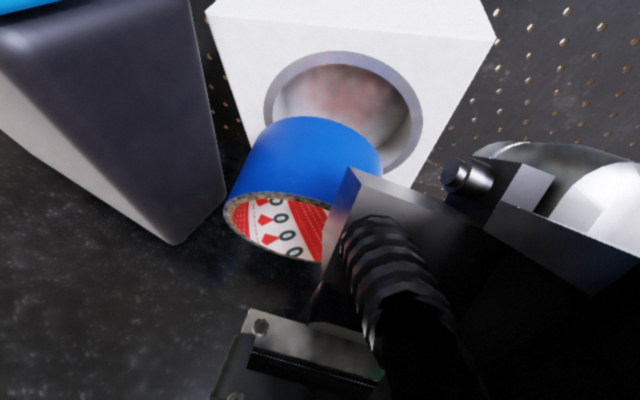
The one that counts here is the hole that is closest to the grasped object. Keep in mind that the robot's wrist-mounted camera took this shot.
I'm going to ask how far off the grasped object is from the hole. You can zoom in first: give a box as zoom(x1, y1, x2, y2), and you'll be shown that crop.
zoom(220, 10, 480, 270)
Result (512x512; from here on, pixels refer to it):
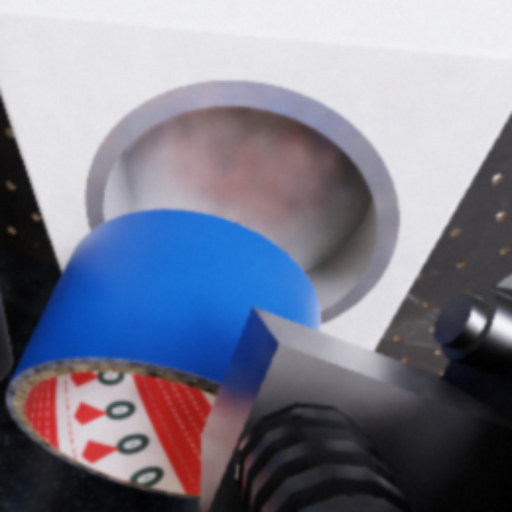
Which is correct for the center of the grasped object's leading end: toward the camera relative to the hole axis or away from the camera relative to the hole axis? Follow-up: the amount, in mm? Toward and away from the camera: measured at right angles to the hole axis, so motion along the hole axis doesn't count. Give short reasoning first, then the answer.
Leading end at (190, 315), hole at (234, 243)
Gap along the axis ≈ 17.3 mm
Pushed straight in, it lands at (200, 277)
Its miss has a component of 40.8 px away from the camera
Scale that way ≈ 2.19 px/mm
Offset = 40.8 / 2.19 = 18.6 mm
So: Away, 18.6 mm
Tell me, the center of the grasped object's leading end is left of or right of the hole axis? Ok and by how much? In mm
Left, 8.4 mm
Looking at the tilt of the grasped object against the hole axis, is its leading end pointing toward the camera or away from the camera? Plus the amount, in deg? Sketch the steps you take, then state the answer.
If it were straight, the grasped object would be seen about 52° from end-on
It's seen about 51° from end-on
Its rear end leans 52 - 51 = 1° toward the camera, so its leading end points away from the camera
So: Away, 1°
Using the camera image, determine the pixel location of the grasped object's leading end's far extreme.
(178, 378)
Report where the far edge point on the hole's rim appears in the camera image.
(212, 323)
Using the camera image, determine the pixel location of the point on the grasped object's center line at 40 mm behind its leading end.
(163, 421)
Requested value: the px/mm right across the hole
3.2
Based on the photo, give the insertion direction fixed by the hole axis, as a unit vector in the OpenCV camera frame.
[0.19, -0.83, 0.52]
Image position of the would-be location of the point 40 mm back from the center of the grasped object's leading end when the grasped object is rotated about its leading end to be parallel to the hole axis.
(163, 422)
